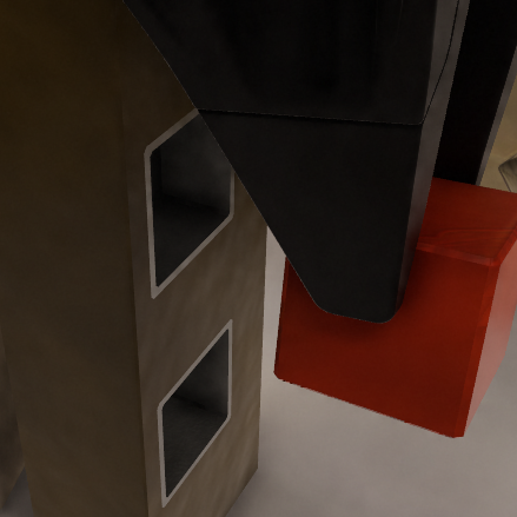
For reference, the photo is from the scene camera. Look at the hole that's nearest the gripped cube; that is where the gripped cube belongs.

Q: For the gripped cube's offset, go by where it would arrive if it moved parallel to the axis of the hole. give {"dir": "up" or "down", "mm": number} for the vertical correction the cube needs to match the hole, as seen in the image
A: {"dir": "up", "mm": 8}
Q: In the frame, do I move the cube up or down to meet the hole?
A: up
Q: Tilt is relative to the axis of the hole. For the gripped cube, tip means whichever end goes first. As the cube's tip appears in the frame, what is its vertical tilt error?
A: Tip tilted down
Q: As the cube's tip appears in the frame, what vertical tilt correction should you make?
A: Tip tilted up
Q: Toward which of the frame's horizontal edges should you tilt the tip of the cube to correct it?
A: Toward the top edge
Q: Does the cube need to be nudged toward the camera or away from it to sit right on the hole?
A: Away from it
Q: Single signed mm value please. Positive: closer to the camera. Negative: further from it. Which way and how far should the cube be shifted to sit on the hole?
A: -15
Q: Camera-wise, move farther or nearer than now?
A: Farther
